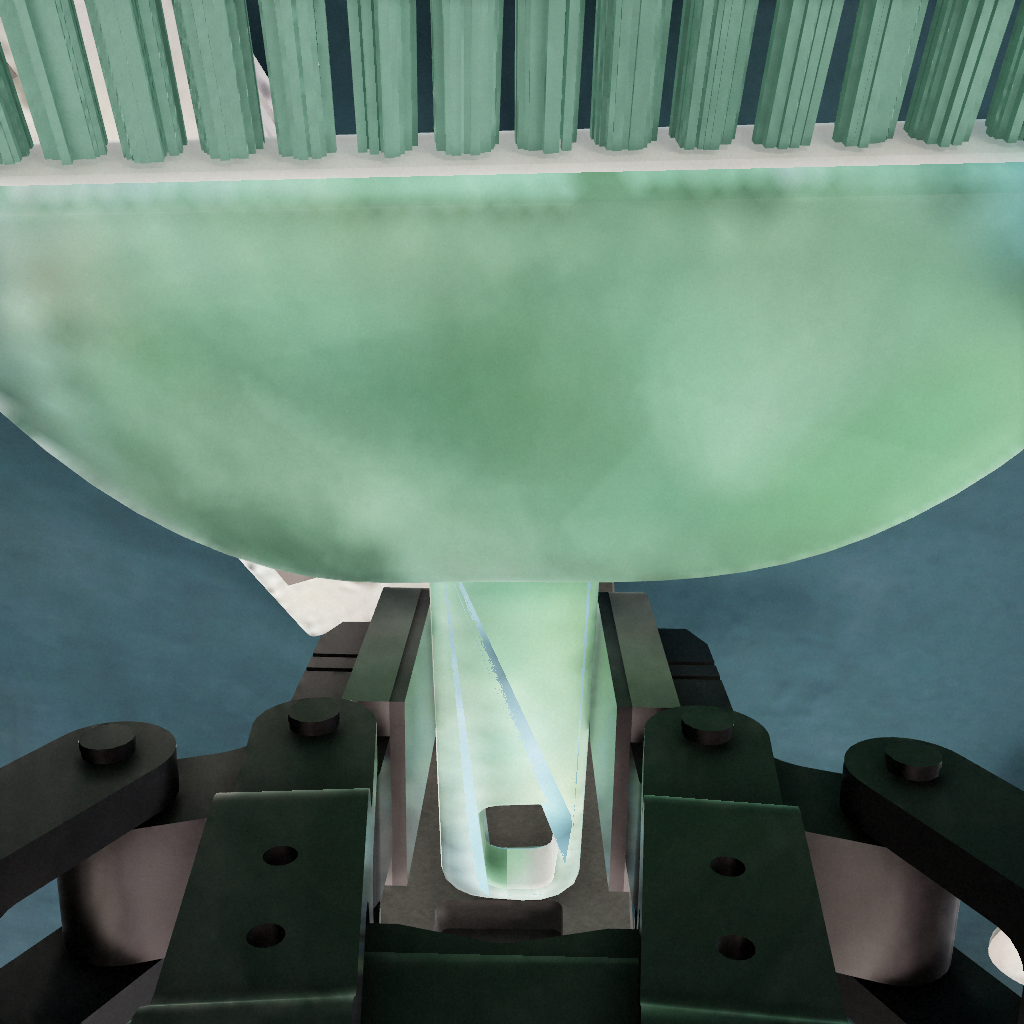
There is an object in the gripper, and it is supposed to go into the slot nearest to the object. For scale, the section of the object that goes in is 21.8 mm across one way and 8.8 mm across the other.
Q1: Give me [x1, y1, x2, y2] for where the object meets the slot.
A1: [130, 464, 690, 1024]
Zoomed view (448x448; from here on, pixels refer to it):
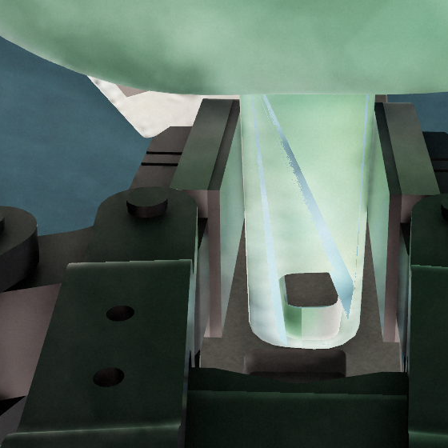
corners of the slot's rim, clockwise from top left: (244, 348), (346, 349), (346, 391), (241, 390)
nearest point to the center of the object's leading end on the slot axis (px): (291, 325)
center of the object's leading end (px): (306, 332)
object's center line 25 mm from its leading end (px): (307, 260)
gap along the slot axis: 19.9 mm
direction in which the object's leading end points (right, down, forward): [-0.01, 0.75, 0.66]
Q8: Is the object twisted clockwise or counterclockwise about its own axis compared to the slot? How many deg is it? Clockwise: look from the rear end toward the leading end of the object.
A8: 0.8° counterclockwise
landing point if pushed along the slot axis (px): (307, 376)
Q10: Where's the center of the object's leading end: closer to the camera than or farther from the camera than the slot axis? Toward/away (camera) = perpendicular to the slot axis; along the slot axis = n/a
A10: closer
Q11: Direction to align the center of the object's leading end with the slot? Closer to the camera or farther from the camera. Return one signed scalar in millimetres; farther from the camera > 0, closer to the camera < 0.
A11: +1.8
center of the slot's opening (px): (294, 369)
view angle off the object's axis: 31.2°
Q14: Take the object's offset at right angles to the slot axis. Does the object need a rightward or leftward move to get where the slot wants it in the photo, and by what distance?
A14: Leftward, 2.8 mm
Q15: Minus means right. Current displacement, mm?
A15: -2.8 mm
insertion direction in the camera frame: [0.02, 0.71, 0.70]
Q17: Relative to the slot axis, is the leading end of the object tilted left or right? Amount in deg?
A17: 1.9° left
